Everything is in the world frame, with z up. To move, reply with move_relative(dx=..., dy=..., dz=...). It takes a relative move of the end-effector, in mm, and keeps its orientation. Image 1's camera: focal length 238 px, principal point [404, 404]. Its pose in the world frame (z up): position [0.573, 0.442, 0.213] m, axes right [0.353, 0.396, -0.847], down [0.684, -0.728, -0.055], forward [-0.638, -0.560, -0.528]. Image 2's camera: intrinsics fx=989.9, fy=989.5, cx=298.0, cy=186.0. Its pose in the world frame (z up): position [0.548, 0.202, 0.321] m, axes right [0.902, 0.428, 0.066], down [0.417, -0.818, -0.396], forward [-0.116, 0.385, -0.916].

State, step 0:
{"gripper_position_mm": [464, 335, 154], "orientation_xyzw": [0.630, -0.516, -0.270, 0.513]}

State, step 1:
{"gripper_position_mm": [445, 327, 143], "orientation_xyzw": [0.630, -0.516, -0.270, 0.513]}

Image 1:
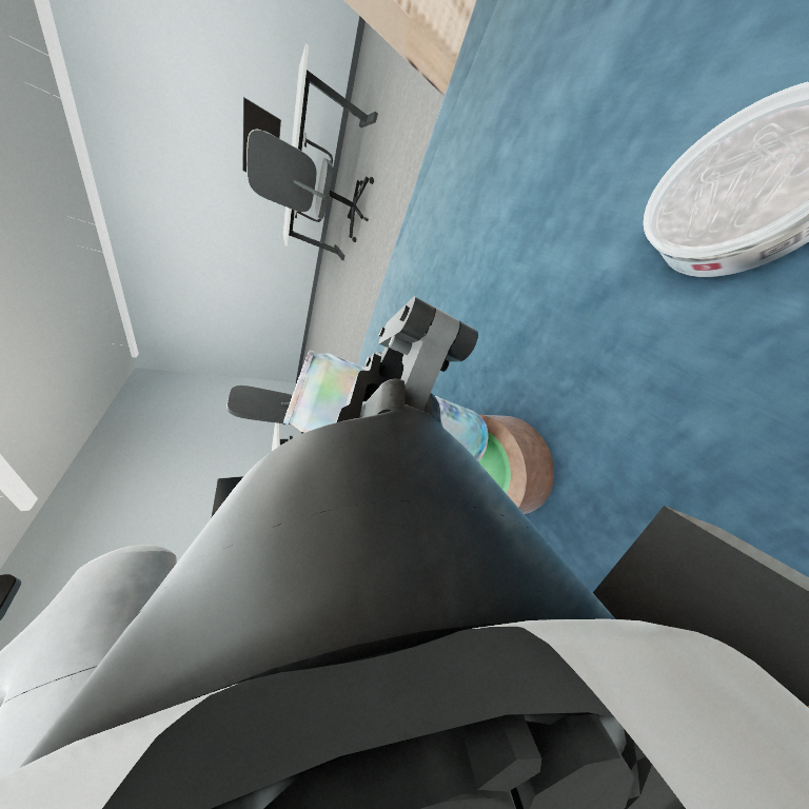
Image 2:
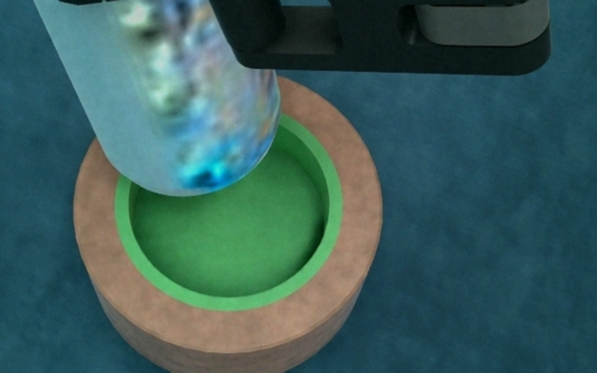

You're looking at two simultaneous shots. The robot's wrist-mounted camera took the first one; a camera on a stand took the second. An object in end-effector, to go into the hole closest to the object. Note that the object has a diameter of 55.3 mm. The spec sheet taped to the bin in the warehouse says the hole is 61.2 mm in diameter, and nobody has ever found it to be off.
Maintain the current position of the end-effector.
move_relative(dx=0, dy=0, dz=0)
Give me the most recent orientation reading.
[0.630, -0.516, -0.270, 0.513]
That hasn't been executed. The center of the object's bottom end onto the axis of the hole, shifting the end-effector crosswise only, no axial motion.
move_relative(dx=19, dy=-13, dz=0)
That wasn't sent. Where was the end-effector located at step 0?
[464, 335, 154]
